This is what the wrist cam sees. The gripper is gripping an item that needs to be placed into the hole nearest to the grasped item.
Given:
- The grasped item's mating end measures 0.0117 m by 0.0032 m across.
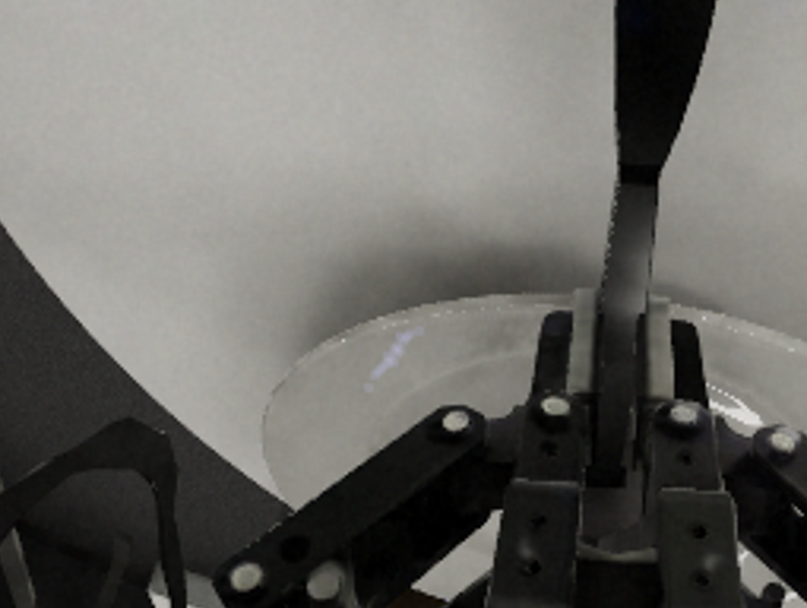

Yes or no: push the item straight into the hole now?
Yes. It's lined up and straight, so guide it straight in.
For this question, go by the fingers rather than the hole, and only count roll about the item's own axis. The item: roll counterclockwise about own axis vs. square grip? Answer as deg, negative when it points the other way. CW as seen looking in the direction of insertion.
2
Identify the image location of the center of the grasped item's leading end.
(599,474)
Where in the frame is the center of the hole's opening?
(599,476)
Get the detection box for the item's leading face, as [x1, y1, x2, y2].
[580, 469, 618, 479]
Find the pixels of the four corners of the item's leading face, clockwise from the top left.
(580,469), (618,470), (618,479), (580,478)
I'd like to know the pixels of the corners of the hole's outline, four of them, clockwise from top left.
(572,463), (626,466), (626,488), (571,486)
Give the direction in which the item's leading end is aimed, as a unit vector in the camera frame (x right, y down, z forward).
[-0.05, 0.71, 0.70]
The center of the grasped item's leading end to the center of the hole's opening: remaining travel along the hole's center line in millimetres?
2.1 mm
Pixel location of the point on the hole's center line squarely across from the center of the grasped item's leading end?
(599,472)
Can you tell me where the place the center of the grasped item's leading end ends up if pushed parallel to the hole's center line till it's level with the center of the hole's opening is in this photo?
(599,477)
